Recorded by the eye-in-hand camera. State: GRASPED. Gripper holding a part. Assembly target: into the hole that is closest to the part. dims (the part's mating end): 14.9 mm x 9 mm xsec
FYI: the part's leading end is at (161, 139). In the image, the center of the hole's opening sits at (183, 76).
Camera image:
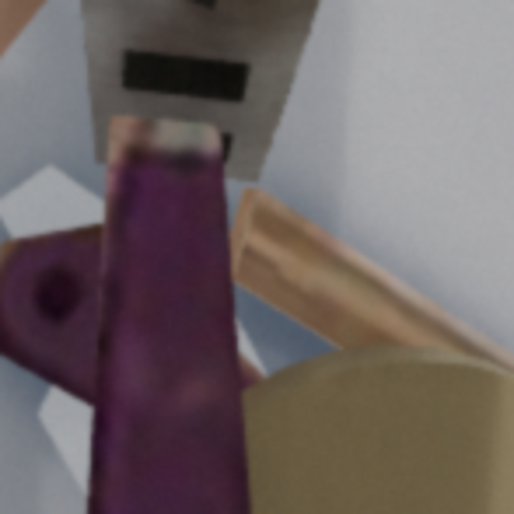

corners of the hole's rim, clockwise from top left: (120, 49), (252, 64), (242, 102), (121, 88)
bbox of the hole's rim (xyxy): [120, 49, 252, 102]
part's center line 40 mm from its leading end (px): (163, 431)
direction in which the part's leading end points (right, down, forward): [0.02, -0.92, 0.39]
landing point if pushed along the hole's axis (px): (168, 95)
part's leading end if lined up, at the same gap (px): (177, 123)
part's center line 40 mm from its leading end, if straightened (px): (119, 445)

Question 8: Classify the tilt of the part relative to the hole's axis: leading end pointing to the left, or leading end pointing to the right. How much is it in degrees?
left, 7°

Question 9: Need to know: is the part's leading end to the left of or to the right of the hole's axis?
left

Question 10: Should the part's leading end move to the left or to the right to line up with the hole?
right

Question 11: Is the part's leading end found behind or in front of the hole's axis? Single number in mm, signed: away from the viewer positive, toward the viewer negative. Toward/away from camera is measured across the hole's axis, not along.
+5.3

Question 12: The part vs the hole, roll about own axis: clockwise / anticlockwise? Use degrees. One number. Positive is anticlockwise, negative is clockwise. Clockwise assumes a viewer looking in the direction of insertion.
-3

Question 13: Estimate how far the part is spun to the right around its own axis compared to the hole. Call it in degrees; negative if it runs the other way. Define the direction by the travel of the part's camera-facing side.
+3

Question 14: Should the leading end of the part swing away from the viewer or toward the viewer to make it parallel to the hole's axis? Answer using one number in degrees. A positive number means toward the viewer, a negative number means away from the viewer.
+13
